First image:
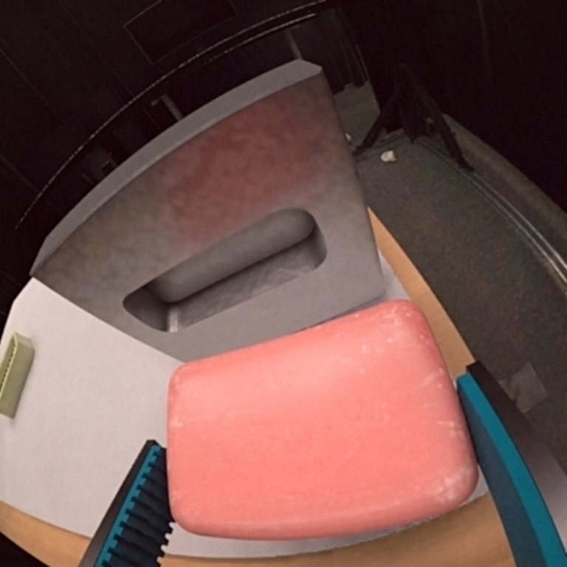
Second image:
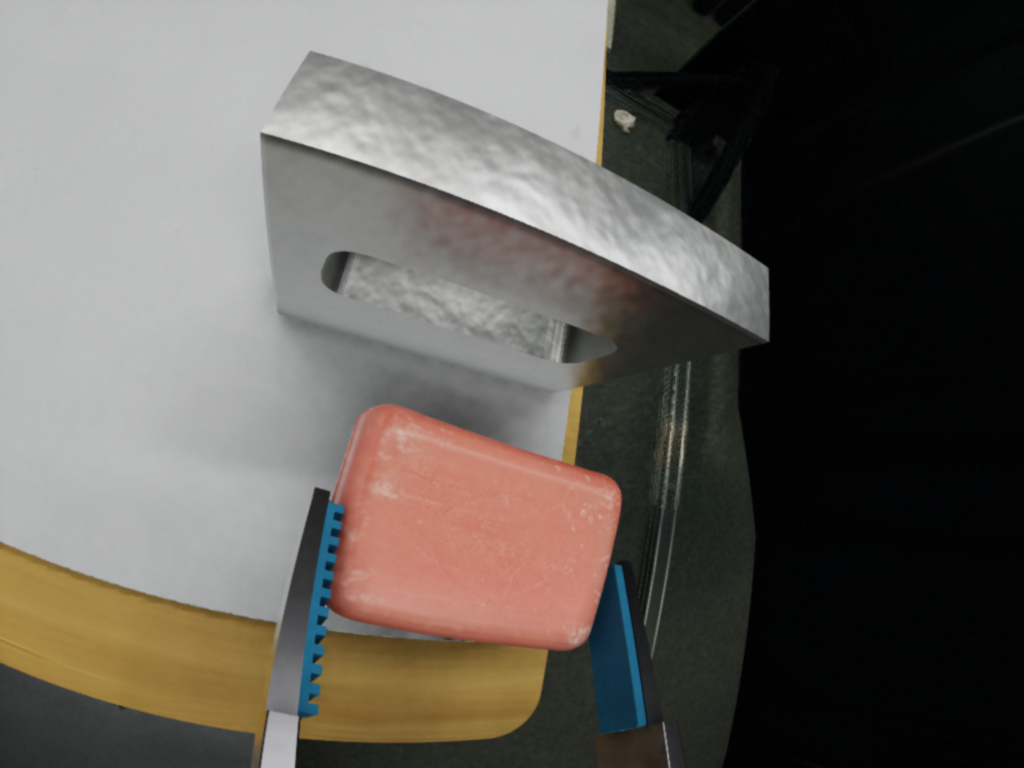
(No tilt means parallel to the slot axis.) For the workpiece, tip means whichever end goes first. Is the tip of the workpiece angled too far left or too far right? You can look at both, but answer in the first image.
Too far right
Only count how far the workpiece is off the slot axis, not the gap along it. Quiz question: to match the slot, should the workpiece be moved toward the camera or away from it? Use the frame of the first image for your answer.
Away from it
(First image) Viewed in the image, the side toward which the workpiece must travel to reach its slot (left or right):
Left
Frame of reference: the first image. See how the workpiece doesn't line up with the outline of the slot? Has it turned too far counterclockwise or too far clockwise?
clockwise
